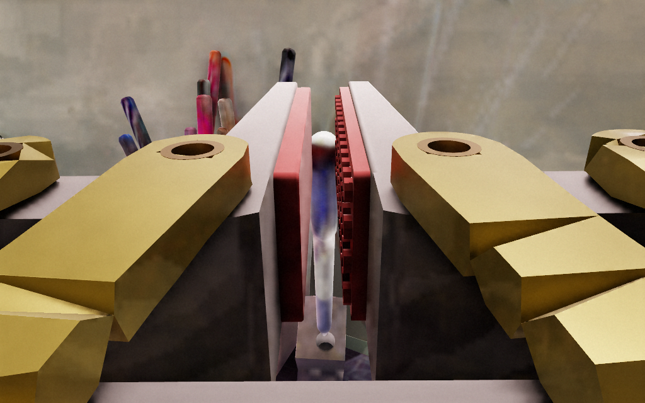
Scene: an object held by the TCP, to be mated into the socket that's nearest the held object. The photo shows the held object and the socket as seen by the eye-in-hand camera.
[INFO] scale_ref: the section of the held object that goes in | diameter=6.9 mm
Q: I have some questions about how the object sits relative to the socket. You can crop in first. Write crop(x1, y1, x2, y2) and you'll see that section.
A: crop(300, 290, 400, 390)
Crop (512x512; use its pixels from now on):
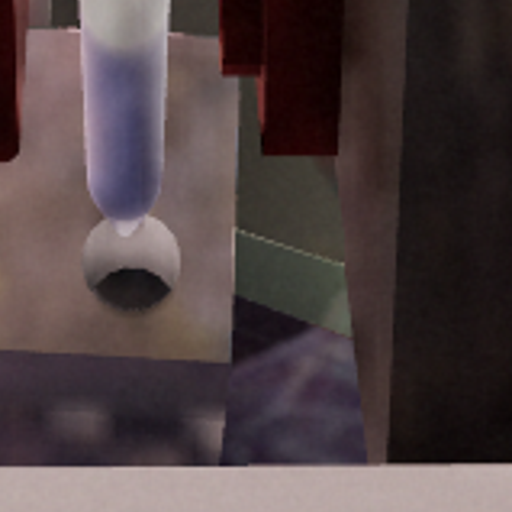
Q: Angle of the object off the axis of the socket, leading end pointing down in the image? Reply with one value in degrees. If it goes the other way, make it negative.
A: 1
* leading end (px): [125, 228]
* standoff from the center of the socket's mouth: 17 mm
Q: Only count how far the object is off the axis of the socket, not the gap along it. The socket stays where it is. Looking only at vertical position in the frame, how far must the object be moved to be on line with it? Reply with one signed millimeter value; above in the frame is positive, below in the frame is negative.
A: +1 mm
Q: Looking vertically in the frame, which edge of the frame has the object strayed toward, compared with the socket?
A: The bottom edge
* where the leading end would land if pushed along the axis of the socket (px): [126, 275]
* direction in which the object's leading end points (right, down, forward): [0.00, 0.54, 0.84]
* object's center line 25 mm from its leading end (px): [124, 144]
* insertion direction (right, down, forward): [0.01, 0.52, 0.85]
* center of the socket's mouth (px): [130, 261]
